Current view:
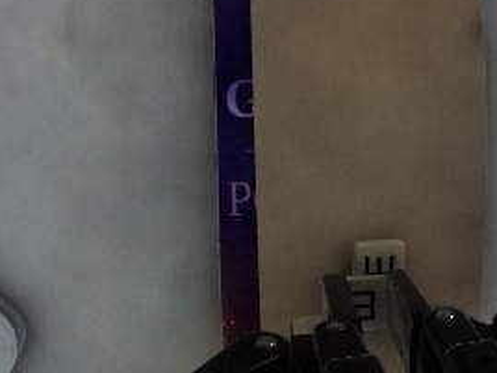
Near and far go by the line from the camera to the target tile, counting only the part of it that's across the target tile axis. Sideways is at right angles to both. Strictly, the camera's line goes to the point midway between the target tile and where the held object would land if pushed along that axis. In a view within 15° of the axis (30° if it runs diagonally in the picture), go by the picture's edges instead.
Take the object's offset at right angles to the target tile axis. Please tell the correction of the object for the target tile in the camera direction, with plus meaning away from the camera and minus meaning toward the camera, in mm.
-5.7 mm
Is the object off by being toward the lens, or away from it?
Away from the lens, 5.7 mm.
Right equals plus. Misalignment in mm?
-11.0 mm
